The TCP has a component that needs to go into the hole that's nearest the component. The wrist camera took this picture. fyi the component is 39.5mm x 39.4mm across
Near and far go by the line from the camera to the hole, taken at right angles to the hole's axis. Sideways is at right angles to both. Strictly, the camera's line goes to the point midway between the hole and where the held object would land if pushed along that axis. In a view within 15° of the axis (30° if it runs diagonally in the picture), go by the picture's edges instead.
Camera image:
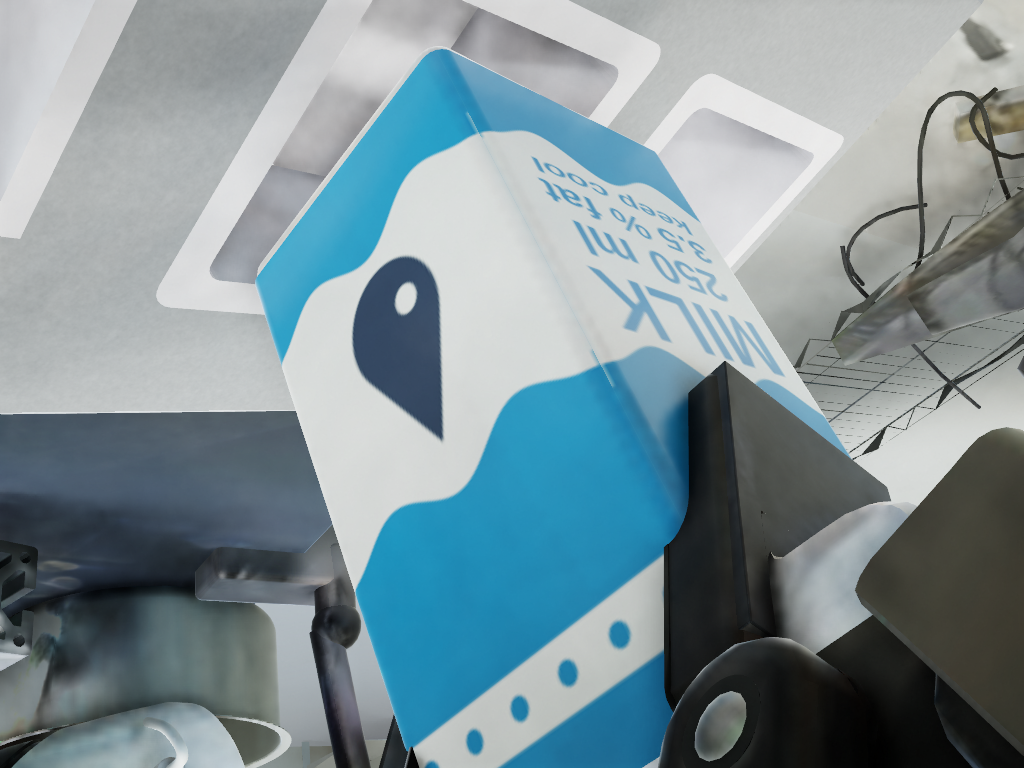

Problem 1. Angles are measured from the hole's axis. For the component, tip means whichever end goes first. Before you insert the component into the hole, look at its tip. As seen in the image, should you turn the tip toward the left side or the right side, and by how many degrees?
The left side, 8.8 degrees

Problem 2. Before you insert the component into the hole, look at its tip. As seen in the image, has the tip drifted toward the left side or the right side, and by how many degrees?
The right side, 8.8 degrees

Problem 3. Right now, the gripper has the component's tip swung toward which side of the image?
Right

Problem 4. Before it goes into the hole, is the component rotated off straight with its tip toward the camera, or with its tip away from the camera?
It's rotated with its tip away from the camera.

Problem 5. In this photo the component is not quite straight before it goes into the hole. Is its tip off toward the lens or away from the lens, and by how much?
Away from the lens, 7.4°

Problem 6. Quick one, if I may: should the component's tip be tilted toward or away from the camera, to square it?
Toward
